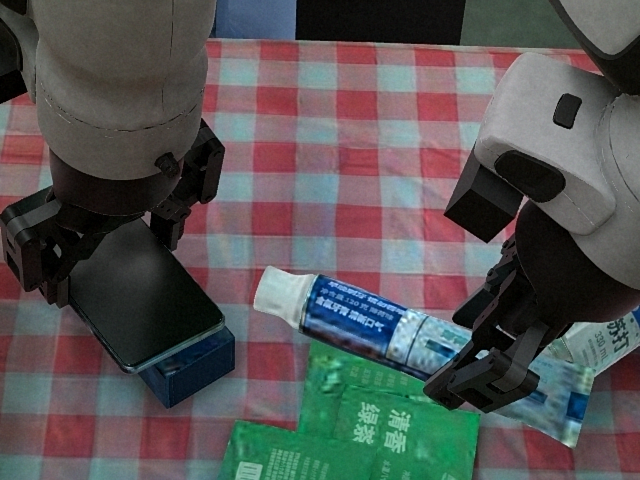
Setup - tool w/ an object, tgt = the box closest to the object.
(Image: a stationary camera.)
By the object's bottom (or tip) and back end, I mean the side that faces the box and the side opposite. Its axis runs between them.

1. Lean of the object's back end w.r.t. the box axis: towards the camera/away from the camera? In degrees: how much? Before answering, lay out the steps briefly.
If it were straight, the object would be seen about 40° from end-on
It's seen about 41° from end-on
Its back end leans 41 - 40 = 1° away from the camera, so its bottom points towards the camera
=> 1° away

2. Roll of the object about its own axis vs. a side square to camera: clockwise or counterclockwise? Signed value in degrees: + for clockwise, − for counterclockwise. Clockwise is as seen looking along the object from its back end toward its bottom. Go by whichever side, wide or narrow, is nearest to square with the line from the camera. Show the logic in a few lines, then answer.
Across its bottom, its midline runs from (60, 295) to (161, 245)
Square to the camera, that would run from (53, 277) to (169, 262)
So it's rolled about 25° counterclockwise
=> -25

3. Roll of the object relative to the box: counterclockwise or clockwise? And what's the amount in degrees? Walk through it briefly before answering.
Across its bottom, its midline runs from (60, 295) to (161, 245)
Matched to the box, that would run from (61, 296) to (160, 244)
So it's rolled about 1° clockwise
=> 1° clockwise

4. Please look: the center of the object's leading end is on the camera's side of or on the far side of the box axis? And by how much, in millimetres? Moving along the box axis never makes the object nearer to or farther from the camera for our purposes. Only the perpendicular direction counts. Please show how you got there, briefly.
Bottom at (111, 269), box at (134, 275)
Gap along the axis ≈ 20.6 mm
Pushed straight on, it lands at (113, 290)
Its miss has a component of 13.0 px towards the camera
Scale that way ≈ 1.2 px/mm
Offset = 13.0 / 1.2 = 10.8 mm
=> 10.8 mm to the camera's side

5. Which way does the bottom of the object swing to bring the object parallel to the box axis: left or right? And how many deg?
1° left
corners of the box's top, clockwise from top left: (34, 218), (105, 183), (239, 335), (165, 377)
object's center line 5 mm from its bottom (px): (111, 264)
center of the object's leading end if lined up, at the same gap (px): (132, 254)
